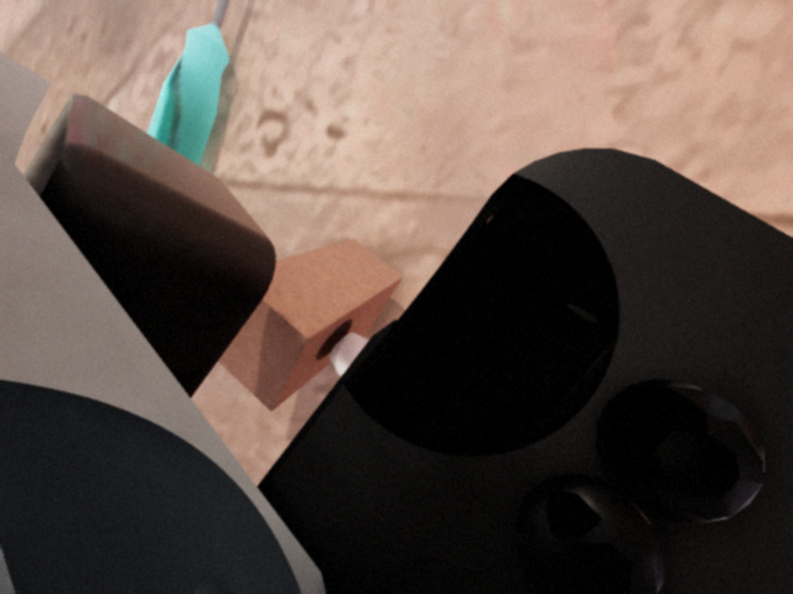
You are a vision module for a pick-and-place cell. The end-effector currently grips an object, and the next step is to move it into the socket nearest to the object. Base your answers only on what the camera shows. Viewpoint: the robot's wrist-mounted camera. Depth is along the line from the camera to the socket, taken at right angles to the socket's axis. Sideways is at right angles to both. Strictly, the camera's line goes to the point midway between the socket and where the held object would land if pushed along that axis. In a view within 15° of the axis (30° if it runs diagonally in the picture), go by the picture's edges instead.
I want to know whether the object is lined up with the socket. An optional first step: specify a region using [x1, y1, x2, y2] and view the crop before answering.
[270, 260, 400, 390]
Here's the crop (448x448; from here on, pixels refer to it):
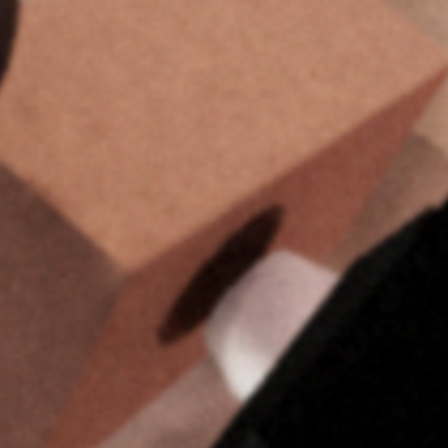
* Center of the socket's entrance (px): [223, 275]
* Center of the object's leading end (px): [248, 296]
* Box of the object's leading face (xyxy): [201, 247, 293, 345]
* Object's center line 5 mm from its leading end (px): [278, 325]
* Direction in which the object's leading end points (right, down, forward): [-0.75, -0.60, 0.28]
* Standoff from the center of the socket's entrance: 4.0 mm
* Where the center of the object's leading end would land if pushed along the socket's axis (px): [223, 275]
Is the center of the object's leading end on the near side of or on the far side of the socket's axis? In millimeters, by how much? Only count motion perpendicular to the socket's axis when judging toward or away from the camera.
Can't tell exactly from this view: probably between 8.0 mm to the near side and 2.0 mm to the far side. I'd look again from closer, or from another side.
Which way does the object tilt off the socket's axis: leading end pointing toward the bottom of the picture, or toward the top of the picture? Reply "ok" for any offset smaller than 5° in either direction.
ok
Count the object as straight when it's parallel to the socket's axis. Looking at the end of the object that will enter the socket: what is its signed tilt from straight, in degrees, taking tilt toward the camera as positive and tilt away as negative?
-7°
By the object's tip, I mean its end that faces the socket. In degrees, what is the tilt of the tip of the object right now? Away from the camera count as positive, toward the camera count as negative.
+7°
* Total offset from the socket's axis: 0.2 mm
